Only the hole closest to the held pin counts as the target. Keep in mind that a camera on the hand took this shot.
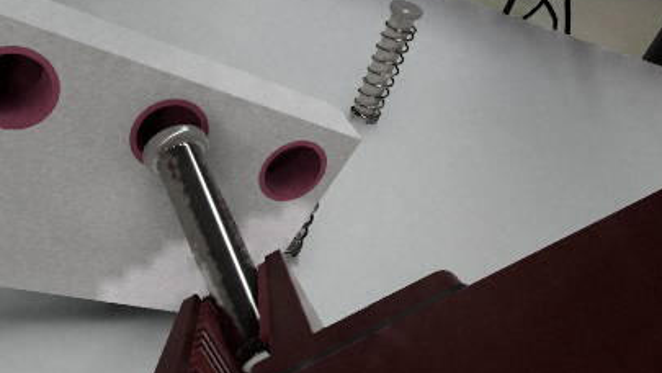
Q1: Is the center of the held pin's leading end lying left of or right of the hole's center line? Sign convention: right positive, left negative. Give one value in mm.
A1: -0.3
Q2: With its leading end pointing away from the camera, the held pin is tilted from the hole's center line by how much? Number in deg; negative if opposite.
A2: -16
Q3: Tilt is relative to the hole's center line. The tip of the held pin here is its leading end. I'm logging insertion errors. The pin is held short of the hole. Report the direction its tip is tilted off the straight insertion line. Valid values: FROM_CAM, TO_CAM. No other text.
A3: TO_CAM
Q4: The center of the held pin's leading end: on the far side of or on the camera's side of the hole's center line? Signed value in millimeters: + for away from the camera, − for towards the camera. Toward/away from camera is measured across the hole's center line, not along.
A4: -0.2
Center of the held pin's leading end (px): (173, 146)
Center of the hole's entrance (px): (169, 135)
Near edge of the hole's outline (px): (157, 109)
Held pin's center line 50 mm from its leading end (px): (249, 320)
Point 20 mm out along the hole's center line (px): (191, 182)
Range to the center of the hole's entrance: 18.1 cm
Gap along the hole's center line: 5.0 mm
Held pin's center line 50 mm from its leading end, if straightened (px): (239, 286)
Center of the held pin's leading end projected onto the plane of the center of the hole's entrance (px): (168, 135)
